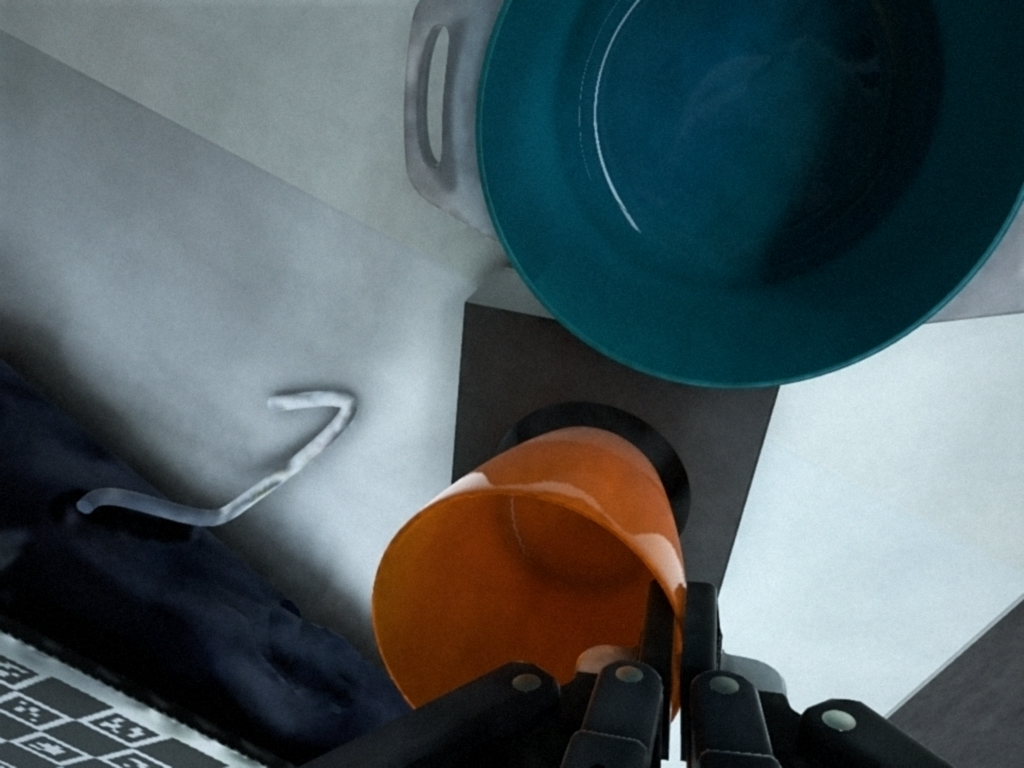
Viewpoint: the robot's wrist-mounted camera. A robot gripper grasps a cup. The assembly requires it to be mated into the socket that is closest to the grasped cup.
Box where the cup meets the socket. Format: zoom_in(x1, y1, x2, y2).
zoom_in(280, 238, 810, 768)
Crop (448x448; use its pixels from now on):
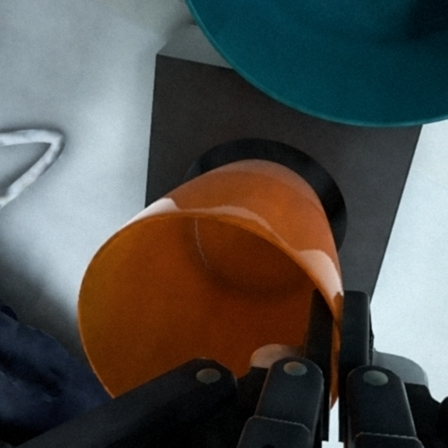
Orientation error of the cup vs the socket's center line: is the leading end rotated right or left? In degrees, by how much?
right, 3 degrees
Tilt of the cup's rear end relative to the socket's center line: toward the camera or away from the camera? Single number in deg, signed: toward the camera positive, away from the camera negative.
7
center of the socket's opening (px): (260, 214)
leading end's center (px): (259, 220)
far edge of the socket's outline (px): (239, 277)
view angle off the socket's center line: 34 degrees
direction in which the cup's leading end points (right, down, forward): [0.29, -0.28, 0.91]
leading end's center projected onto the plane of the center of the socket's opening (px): (261, 214)
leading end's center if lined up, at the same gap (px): (258, 220)
